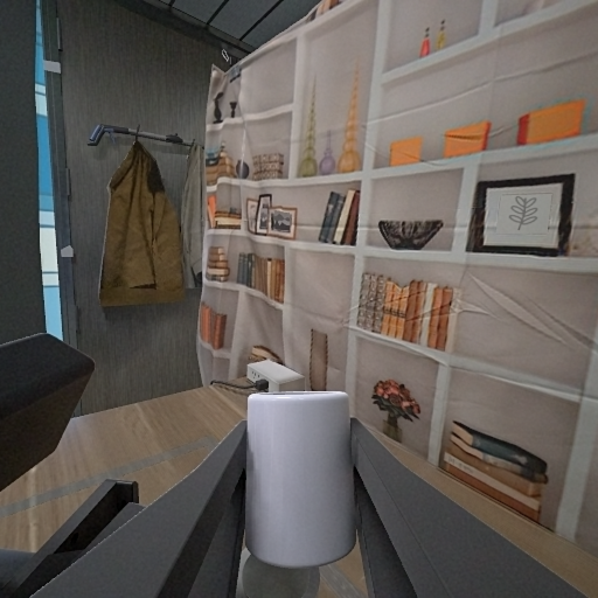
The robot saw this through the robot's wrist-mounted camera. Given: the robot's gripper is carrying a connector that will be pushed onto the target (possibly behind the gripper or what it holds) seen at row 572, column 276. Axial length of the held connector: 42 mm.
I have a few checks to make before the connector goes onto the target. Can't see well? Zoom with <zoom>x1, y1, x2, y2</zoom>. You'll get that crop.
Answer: <zoom>140, 298, 440, 598</zoom>
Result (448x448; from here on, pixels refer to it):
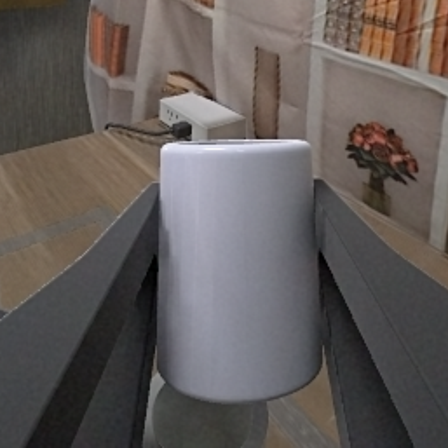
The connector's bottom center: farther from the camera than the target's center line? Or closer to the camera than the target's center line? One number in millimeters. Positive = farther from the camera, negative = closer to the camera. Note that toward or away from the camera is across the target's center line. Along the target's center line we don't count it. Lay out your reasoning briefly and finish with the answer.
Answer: Bottom at (239, 360), target at (203, 409)
Gap along the axis ≈ 8.5 mm
Pushed straight on, it lands at (237, 396)
Its miss has a component of 14.5 px farther from the camera
Scale that way ≈ 4.85 px/mm
Offset = 14.5 / 4.85 = 3.0 mm
=> 3.0
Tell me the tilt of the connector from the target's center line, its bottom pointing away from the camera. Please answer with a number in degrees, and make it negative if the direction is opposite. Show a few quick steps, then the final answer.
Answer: If it were straight, the connector would be seen about 45° from end-on
It's seen about 68° from end-on
Its top leans 68 - 45 = 23° farther from the camera, so its bottom points closer to the camera
=> -23
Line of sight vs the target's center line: 41 degrees
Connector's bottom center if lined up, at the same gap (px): (204, 372)
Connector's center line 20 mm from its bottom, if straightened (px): (244, 270)
